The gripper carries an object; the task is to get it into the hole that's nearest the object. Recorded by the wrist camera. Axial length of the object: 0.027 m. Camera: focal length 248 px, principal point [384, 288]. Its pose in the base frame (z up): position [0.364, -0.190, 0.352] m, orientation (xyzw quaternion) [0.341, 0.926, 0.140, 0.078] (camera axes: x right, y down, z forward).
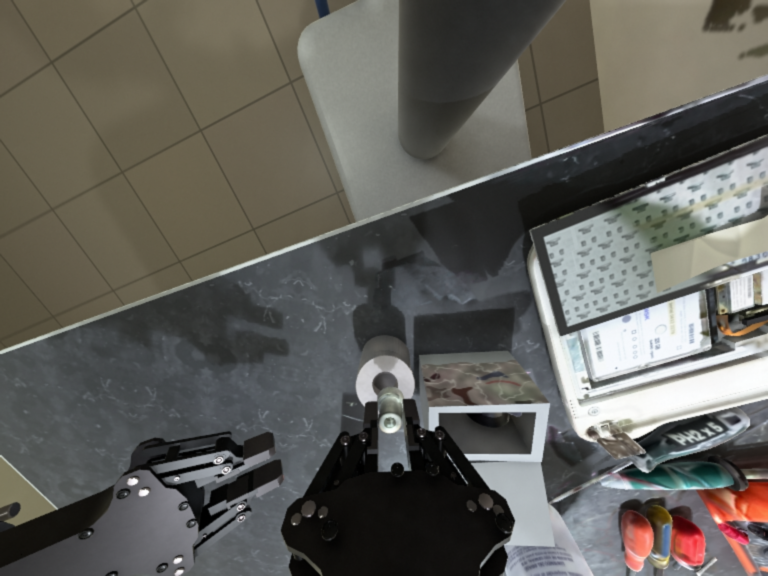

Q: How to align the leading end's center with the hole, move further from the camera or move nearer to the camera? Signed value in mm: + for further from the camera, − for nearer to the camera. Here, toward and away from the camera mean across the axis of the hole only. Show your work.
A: Leading end at [390, 398], hole at [385, 385]
Gap along the axis ≈ 20.5 mm
Pushed straight in, it lands at [388, 388]
Its miss has a component of 3.6 px further from the camera
Scale that way ≈ 1.21 px/mm
Offset = 3.6 / 1.21 = 3.0 mm
=> -3.0
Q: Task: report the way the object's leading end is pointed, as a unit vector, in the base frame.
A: [0.14, 0.02, -0.99]
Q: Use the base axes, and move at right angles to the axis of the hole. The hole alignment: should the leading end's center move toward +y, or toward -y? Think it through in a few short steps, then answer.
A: Move to the right ≈ -2.5 mm, along [-0.82, 0.55, -0.14]
Move further from the camera ≈ -3.0 mm, along [0.49, 0.81, 0.32]
y: -2.5 × 0.55 + -3.0 × 0.81 = -3.8 mm
=> -y
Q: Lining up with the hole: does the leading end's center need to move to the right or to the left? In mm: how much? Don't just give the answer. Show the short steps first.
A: Leading end at [390, 398], hole at [385, 385]
Gap along the axis ≈ 20.5 mm
Pushed straight in, it lands at [388, 388]
Its miss has a component of 3.1 px to the right
Scale that way ≈ 1.21 px/mm
Offset = 3.1 / 1.21 = 2.6 mm
=> 2.6 mm left
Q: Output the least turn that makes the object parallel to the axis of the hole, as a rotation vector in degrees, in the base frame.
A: [10, -9, 1]
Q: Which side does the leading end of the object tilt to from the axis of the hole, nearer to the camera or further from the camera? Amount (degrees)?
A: 13 degrees nearer
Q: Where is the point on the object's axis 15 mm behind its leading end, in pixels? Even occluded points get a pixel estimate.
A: [392, 412]
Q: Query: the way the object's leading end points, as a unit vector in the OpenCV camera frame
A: [-0.04, -0.21, 0.98]
